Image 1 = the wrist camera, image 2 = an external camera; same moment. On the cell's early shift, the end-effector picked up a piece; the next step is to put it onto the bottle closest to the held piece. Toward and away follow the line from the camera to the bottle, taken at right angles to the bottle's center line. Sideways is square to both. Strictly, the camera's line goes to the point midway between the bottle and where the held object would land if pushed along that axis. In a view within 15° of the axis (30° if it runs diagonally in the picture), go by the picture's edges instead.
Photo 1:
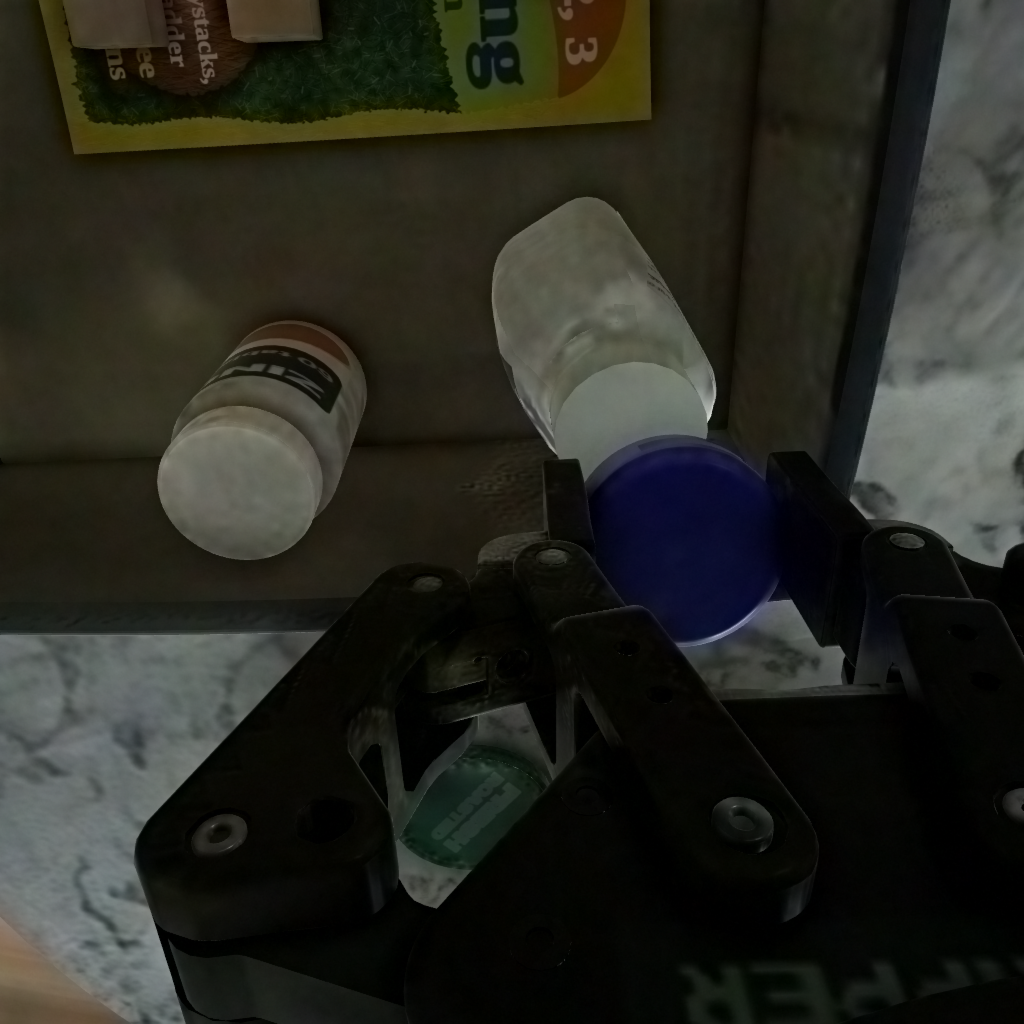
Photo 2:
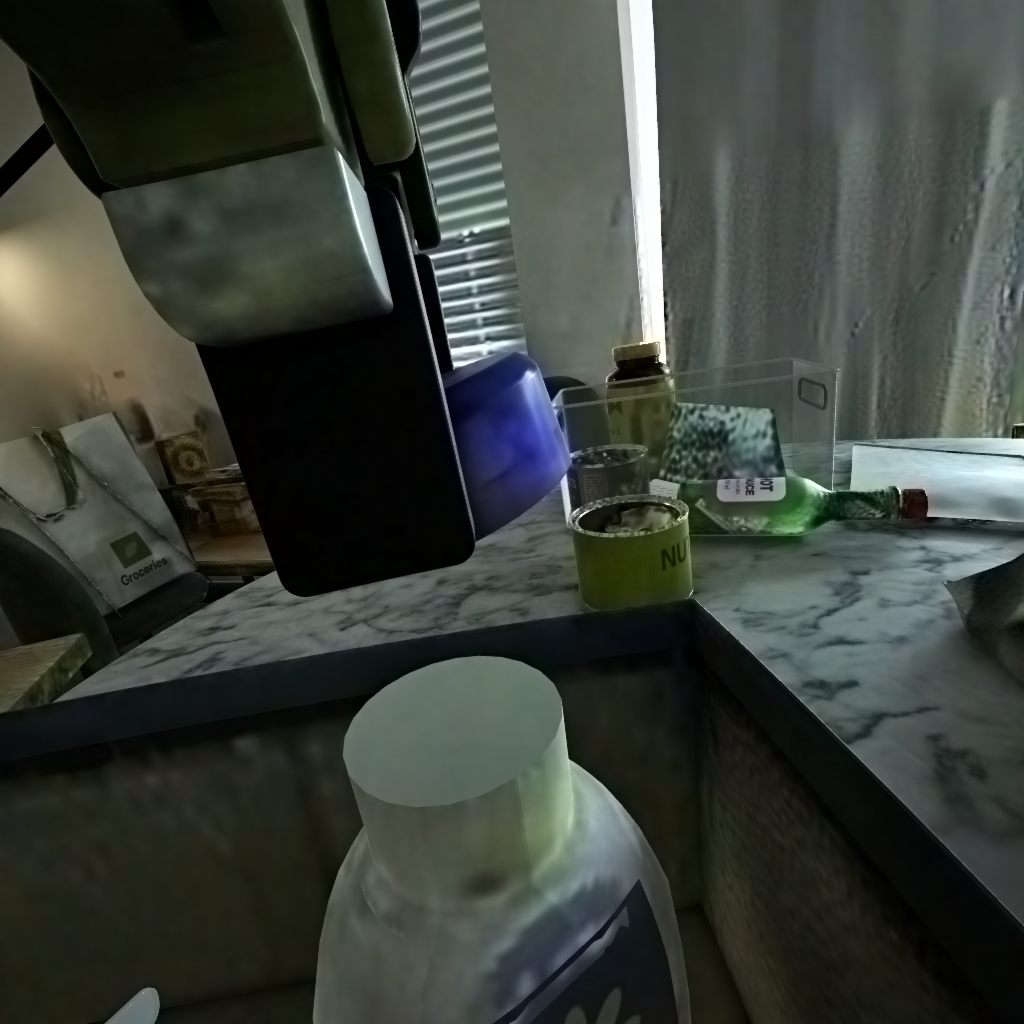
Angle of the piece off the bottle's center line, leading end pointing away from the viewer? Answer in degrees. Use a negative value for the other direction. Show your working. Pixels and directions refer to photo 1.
Leading end at (667,527)
10 mm back along its center line: (676,542)
If it were straight, that would be at (676,553)
The difference has a component of 10.0 px toward the viewer
At about 4.34 px/mm, that's 10.0 / 4.34 = 2.3 mm
Its rear end leans asin(2.3 / 10) = 13° that way, so its leading end points away from the viewer
So: 13
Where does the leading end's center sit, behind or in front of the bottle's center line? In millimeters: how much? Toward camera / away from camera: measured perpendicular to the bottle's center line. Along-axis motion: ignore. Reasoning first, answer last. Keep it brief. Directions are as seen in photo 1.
Photo 1: leading end at (667,527), bottle at (631,434)
Photo 2: leading end at (449,507), bottle at (453,717)
Let g be the gap along the axis, d the offset away from photo 1's camera, and s the offset to the right in photo 1
s ≈ 0.4 mm
In photo 1 it looks 20.4 mm out along the axis: 0.42 g + 0.91 d = 20.4
In photo 2 it looks 29.1 mm out along the axis: 0.81 g + 0.11 d + 0.57 s = 29.1
Solving: g = 34.8 mm, d = 6.4 mm
So: 6.4 mm behind
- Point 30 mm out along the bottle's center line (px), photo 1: (652,492)
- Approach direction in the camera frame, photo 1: [-0.02, -0.48, 0.88]
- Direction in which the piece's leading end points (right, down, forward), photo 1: [0.00, -0.26, 0.97]
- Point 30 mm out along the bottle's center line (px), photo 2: (416,548)
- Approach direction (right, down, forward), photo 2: [0.15, 0.94, 0.30]
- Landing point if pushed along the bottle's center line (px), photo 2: (487,701)
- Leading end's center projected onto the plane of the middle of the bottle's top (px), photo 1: (641,456)
